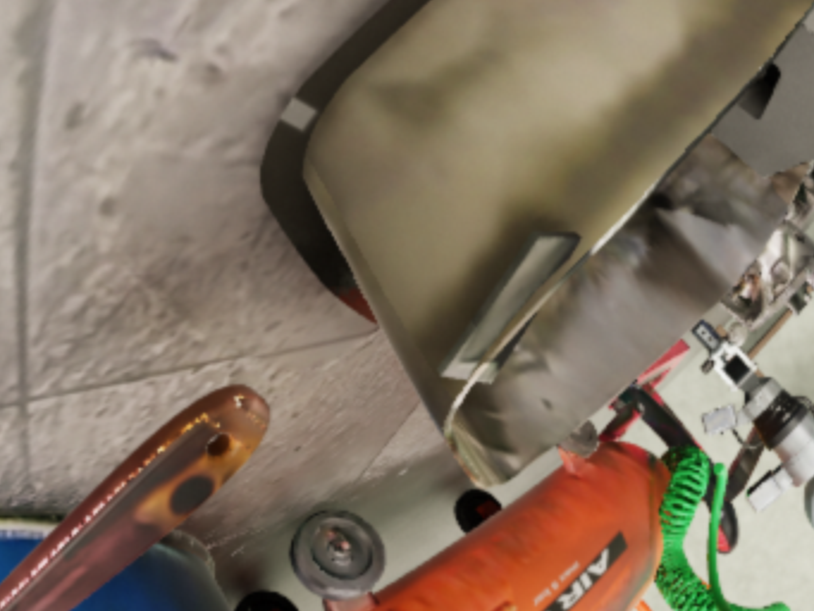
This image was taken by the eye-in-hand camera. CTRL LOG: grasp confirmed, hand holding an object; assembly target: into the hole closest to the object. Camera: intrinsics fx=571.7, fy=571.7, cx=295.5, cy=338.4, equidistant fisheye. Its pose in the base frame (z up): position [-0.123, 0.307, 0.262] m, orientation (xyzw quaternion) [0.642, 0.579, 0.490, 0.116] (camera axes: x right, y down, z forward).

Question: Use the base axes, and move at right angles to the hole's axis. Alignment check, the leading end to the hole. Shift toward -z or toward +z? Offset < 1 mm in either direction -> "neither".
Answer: neither
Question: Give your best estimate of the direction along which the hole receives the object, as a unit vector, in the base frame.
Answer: [-0.36, 0.93, 0.00]
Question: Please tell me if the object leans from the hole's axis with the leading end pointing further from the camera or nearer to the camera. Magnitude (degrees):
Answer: Further, 4 degrees
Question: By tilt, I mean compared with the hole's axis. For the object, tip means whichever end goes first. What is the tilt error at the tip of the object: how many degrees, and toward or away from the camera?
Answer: 4° away from the camera
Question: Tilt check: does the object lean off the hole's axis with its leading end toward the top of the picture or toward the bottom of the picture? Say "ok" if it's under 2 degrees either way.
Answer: Up
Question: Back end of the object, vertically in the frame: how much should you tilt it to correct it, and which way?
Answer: 11°, up
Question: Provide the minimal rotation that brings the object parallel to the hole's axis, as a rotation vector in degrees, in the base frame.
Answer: [11, 4, -1]
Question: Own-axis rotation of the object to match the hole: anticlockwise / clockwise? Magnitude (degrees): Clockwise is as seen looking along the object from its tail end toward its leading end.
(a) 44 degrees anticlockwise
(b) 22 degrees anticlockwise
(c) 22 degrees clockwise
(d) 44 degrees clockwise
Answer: c
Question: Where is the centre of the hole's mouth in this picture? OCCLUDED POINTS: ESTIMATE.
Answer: [756, 85]
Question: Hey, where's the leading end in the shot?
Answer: [261, 396]
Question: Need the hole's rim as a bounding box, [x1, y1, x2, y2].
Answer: [731, 48, 782, 122]
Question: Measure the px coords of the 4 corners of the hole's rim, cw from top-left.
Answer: [752, 48], [782, 70], [759, 122], [731, 100]
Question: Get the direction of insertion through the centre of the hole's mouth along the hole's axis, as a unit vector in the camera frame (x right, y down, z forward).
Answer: [0.85, -0.51, 0.11]
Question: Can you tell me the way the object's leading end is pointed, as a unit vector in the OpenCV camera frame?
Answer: [0.73, -0.65, 0.20]
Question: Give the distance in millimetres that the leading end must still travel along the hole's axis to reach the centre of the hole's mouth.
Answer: 190.0 mm
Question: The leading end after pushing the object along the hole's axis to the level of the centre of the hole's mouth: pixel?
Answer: [755, 85]
